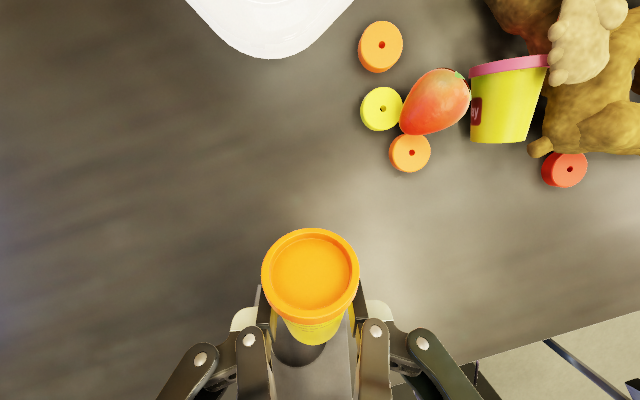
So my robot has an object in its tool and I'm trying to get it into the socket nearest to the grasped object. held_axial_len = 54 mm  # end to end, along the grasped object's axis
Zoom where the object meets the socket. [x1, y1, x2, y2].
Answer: [190, 220, 370, 400]
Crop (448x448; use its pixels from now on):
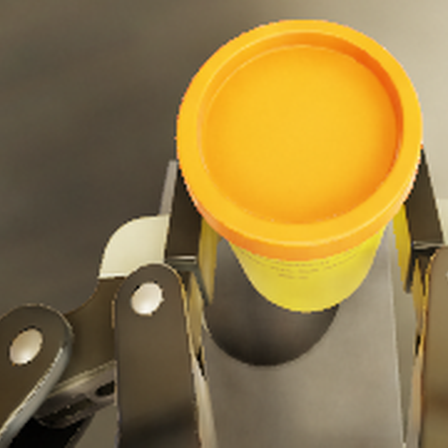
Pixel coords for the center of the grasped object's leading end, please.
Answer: (307, 230)
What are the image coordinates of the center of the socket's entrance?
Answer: (269, 271)
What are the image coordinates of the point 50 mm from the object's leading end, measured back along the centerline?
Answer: (300, 124)
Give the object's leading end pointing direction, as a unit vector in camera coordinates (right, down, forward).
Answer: [0.01, 0.76, 0.65]
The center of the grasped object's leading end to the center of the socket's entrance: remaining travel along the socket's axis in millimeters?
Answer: 18.8 mm
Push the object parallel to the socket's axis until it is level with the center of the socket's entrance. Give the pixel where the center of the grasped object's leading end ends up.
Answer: (308, 253)
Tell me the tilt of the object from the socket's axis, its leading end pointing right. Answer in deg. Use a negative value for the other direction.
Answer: 0
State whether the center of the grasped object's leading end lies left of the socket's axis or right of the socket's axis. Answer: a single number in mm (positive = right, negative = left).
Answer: 11.4
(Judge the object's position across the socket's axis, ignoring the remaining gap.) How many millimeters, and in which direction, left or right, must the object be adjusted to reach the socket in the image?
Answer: 11.4 mm, left
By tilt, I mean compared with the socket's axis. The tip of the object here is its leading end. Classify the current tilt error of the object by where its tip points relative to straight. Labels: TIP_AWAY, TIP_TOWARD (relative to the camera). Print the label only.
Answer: TIP_TOWARD
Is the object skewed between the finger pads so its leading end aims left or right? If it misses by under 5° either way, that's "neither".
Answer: neither
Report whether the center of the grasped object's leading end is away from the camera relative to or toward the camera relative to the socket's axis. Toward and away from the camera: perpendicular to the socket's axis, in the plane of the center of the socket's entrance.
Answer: away
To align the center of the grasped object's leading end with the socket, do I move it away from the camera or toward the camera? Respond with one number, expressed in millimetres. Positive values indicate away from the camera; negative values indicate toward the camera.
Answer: -2.9
